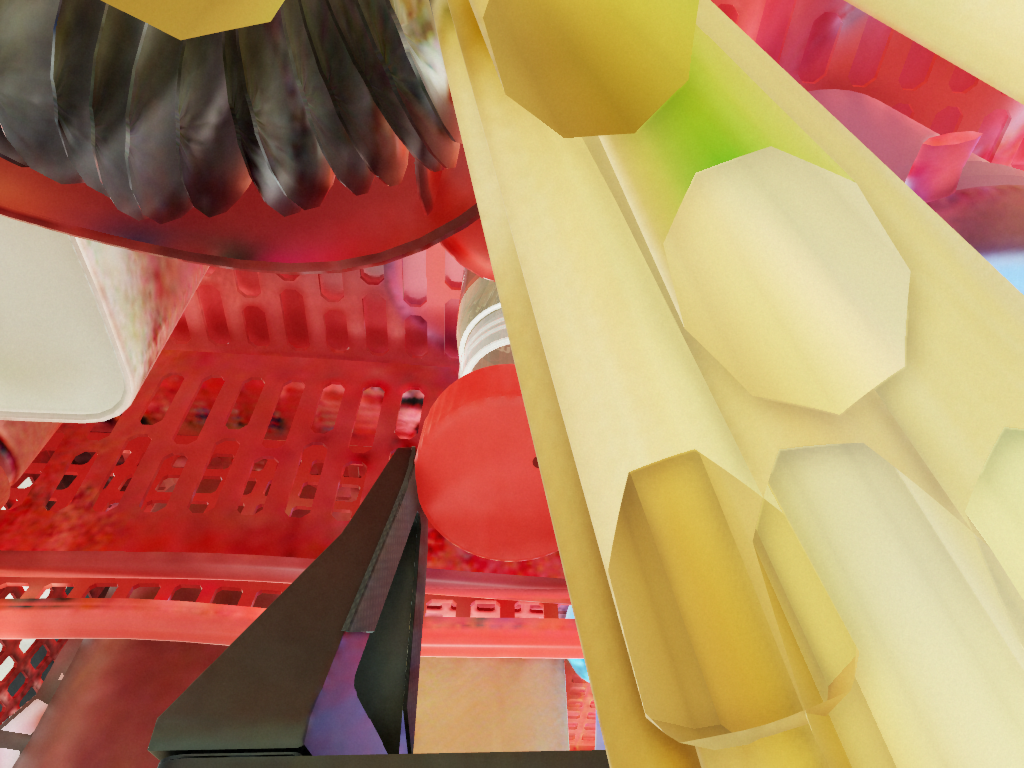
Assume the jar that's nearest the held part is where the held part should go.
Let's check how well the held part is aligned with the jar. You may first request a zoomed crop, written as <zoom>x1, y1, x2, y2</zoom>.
<zoom>400, 230, 740, 570</zoom>
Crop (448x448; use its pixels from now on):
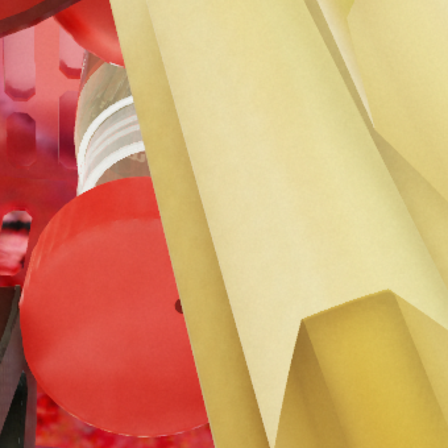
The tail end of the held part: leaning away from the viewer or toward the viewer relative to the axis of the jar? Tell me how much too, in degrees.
Toward, 16°
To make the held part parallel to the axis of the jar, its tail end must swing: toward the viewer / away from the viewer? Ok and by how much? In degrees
Away, 16°
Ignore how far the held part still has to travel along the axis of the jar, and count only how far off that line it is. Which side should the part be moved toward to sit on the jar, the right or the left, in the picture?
right
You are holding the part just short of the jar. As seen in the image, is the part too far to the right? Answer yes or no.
No
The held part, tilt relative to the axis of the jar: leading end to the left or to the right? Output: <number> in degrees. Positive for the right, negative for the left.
1
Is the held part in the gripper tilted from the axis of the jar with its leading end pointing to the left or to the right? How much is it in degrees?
Right, 1°
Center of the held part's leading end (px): (147, 287)
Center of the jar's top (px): (166, 213)
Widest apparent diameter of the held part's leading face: 240 px
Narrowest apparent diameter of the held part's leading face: 213 px
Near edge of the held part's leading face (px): (148, 174)
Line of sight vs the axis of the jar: 38°
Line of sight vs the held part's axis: 27°
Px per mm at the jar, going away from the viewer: 4.0
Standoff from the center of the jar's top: 22 mm
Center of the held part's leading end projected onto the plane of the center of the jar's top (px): (148, 212)
